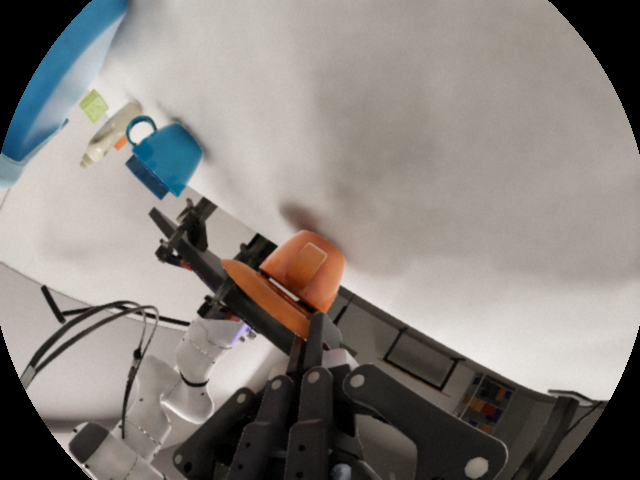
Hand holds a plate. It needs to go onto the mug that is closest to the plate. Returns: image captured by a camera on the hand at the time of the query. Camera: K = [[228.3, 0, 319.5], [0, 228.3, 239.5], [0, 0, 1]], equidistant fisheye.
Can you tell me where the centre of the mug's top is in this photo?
[291, 292]
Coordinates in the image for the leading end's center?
[287, 296]
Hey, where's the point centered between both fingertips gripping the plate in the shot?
[321, 326]
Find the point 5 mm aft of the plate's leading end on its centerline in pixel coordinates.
[282, 302]
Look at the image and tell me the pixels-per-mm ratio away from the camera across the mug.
0.0
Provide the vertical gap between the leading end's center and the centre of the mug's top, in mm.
4
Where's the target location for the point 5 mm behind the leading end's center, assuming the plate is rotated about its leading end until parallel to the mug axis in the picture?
[283, 302]
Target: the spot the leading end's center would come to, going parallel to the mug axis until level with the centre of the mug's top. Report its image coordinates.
[291, 291]
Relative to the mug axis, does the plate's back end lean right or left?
left
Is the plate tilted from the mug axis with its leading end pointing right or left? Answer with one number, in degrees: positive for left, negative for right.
-3
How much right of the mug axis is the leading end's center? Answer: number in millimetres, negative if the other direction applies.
0
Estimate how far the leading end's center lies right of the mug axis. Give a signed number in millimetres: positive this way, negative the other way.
0
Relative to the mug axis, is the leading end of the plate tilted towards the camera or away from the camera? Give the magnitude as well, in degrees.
3° towards
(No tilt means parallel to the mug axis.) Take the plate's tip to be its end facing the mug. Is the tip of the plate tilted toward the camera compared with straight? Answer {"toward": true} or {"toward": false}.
{"toward": true}
